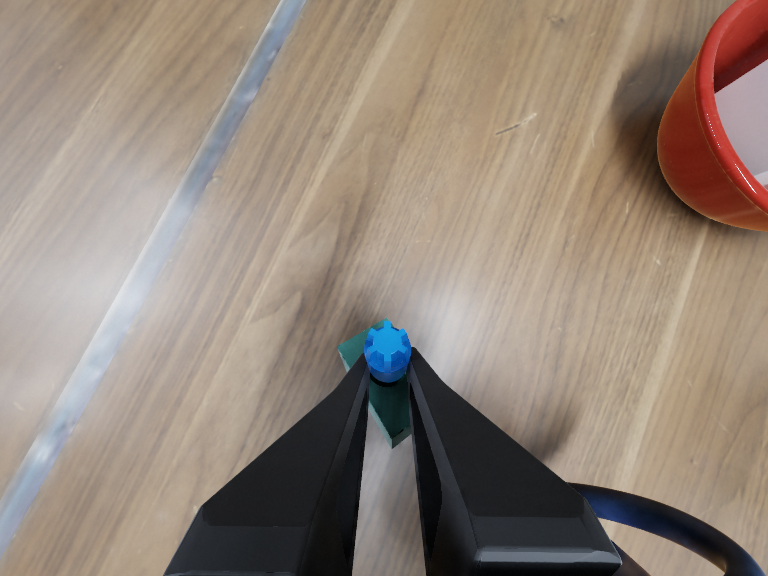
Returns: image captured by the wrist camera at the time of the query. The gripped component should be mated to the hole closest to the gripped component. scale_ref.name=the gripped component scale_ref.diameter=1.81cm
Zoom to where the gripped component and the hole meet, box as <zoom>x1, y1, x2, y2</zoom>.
<zoom>320, 300, 440, 420</zoom>
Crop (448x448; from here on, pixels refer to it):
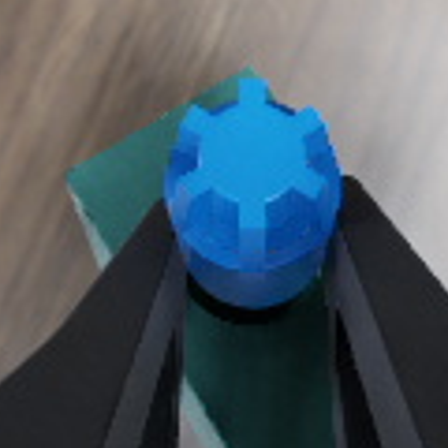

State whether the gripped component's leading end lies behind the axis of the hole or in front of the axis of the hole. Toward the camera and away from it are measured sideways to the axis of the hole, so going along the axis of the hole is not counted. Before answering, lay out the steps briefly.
Leading end at (253, 231), hole at (249, 250)
Gap along the axis ≈ 12.9 mm
Pushed straight in, it lands at (254, 269)
Its miss has a component of 19.2 px toward the viewer
Scale that way ≈ 7.47 px/mm
Offset = 19.2 / 7.47 = 2.6 mm
Final answer: In front

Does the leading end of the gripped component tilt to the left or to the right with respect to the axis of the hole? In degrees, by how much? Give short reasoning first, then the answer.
Leading end at (253, 231)
20 mm back along its center line: (252, 179)
If it were straight, that would be at (250, 157)
The difference has a component of 0.8 px to the right
At about 9.69 px/mm, that's 0.8 / 9.69 = 0.1 mm
Its tail end leans asin(0.1 / 20) = 0° that way
Final answer: 0°

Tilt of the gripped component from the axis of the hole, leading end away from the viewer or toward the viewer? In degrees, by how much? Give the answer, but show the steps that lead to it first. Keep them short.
Leading end at (253, 231)
20 mm back along its center line: (252, 179)
If it were straight, that would be at (250, 157)
The difference has a component of 21.1 px toward the viewer
At about 8.99 px/mm, that's 21.1 / 8.99 = 2.3 mm
Its tail end leans asin(2.3 / 20) = 7° that way, so its leading end points away from the viewer
Final answer: 7° away

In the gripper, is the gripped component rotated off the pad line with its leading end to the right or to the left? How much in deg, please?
0°
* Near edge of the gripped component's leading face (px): (256, 309)
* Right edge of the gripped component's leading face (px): (327, 228)
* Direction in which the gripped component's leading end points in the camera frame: [0.02, 0.52, 0.86]
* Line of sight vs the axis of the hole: 21°
